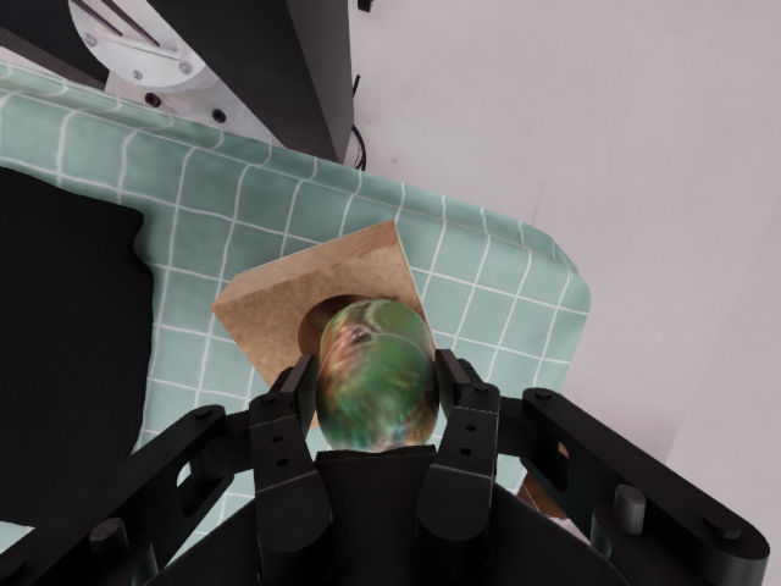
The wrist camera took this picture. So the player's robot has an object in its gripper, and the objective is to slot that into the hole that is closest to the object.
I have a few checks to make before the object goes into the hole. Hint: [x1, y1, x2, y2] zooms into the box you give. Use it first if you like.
[290, 260, 560, 530]
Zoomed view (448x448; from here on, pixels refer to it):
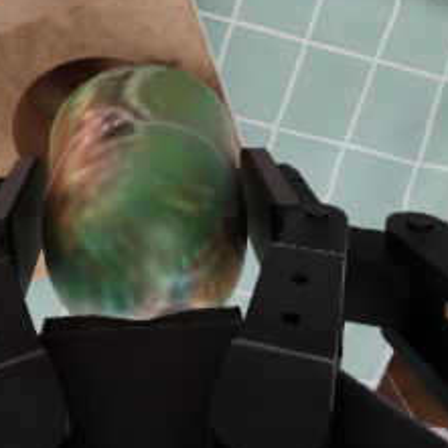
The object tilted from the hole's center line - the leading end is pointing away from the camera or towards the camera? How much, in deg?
Away, 7.6 degrees
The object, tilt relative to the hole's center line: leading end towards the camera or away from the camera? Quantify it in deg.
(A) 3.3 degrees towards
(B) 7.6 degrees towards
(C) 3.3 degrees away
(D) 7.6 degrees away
D
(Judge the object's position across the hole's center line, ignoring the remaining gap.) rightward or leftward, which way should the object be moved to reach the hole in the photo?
leftward
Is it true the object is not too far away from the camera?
Yes
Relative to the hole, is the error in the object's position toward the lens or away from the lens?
Toward the lens
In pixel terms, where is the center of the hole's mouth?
(102, 134)
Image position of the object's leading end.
(143, 147)
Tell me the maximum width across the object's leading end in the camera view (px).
184 px
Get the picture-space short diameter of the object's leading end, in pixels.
158 px
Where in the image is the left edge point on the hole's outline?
(12, 133)
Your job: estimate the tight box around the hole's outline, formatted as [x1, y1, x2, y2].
[11, 57, 191, 199]
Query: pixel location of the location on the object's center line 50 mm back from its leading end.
(145, 256)
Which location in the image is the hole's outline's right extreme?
(191, 134)
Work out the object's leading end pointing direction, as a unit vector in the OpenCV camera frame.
[-0.05, -0.37, 0.93]
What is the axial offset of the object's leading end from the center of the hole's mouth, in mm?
9.0 mm
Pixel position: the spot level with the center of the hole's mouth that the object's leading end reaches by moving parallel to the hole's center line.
(142, 130)
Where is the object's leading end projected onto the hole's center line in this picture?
(101, 151)
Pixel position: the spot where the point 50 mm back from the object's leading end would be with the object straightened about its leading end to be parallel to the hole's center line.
(147, 276)
